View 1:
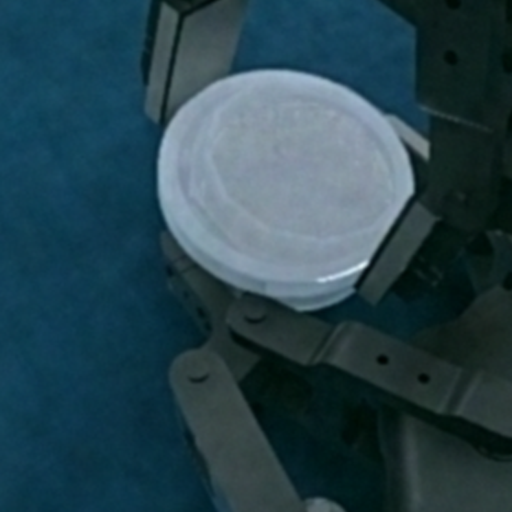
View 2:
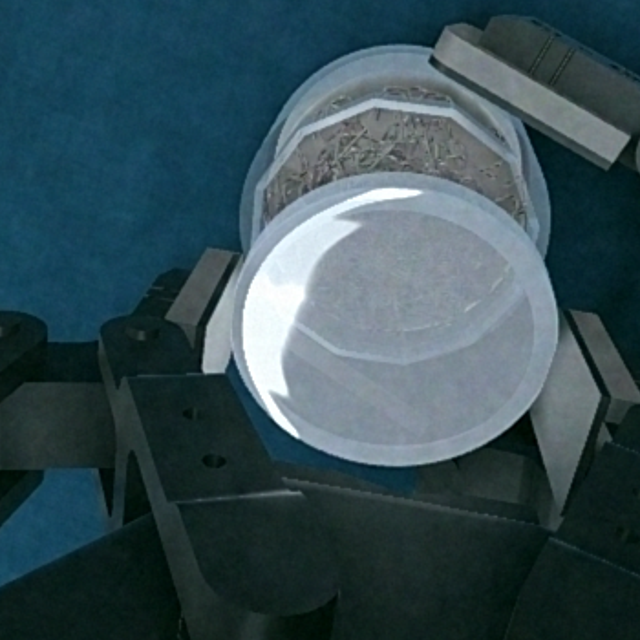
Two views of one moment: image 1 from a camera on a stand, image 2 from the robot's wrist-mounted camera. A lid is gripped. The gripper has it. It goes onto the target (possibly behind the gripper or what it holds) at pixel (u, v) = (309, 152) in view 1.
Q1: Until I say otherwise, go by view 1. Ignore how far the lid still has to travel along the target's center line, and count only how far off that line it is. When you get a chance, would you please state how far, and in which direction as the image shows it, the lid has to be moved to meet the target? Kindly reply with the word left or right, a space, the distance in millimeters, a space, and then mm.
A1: right 3.6 mm
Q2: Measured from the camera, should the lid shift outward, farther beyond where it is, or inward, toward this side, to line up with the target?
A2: Outward
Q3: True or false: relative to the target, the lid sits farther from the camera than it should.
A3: False
